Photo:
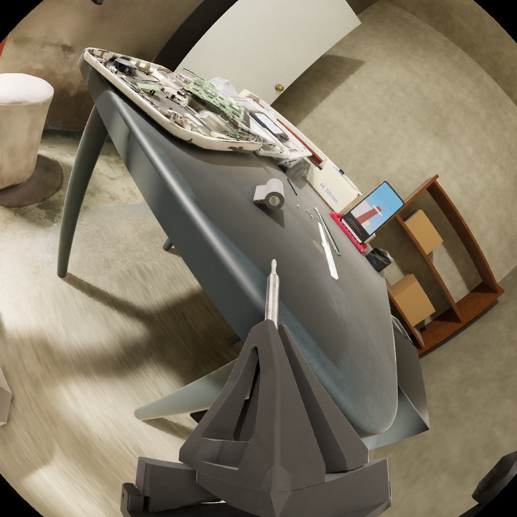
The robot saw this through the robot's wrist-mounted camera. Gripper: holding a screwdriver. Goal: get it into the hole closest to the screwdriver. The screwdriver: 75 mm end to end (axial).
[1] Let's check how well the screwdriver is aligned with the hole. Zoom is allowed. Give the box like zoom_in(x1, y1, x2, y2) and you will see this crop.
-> zoom_in(210, 150, 370, 310)
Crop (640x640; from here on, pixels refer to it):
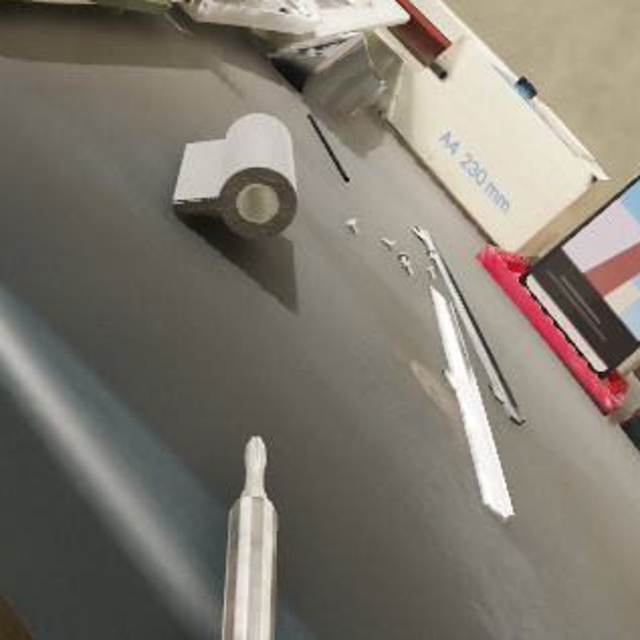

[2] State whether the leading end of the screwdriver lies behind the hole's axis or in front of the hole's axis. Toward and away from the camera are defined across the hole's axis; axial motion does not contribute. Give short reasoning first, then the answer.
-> Leading end at (255, 438), hole at (257, 203)
Gap along the axis ≈ 87.2 mm
Pushed straight in, it lands at (258, 228)
Its miss has a component of 24.7 px away from the viewer
Scale that way ≈ 3.86 px/mm
Offset = 24.7 / 3.86 = 6.4 mm
So: Behind

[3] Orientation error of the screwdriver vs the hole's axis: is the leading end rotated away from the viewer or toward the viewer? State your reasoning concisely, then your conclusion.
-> If it were straight, the screwdriver would be seen about 35° from end-on
It's seen about 48° from end-on
Its back end leans 48 - 35 = 13° away from the viewer, so its leading end points toward the viewer
So: Toward
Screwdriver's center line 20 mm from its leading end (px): (252, 540)
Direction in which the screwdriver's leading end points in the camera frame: [0.07, -0.74, 0.67]
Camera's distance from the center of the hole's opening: 22.2 cm
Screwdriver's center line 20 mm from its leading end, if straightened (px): (254, 519)
